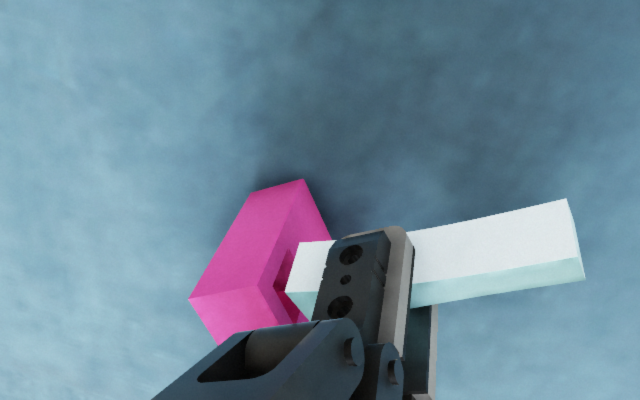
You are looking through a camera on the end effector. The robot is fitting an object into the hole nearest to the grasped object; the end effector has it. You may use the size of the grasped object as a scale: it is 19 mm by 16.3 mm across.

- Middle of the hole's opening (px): [291, 285]
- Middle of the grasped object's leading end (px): [305, 282]
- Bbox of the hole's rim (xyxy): [272, 246, 308, 327]
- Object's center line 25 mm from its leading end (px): [380, 269]
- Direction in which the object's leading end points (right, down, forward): [-0.86, 0.23, 0.46]
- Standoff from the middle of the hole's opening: 8 mm
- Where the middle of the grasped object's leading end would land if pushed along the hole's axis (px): [282, 287]
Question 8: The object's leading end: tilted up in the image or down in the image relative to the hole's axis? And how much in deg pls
0°
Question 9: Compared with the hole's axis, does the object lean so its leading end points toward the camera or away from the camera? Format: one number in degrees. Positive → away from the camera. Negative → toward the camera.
7
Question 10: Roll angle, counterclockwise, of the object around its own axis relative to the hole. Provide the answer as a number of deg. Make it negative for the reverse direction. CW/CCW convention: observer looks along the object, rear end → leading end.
11
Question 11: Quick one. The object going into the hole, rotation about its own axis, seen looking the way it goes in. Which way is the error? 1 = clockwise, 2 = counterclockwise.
2
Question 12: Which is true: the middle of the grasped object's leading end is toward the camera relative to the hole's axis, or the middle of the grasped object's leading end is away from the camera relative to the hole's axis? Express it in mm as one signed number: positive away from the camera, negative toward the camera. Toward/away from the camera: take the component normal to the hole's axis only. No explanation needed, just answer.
-6
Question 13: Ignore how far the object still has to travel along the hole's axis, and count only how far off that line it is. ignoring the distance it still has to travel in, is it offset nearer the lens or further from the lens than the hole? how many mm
nearer the lens, 6 mm
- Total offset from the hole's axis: 6 mm
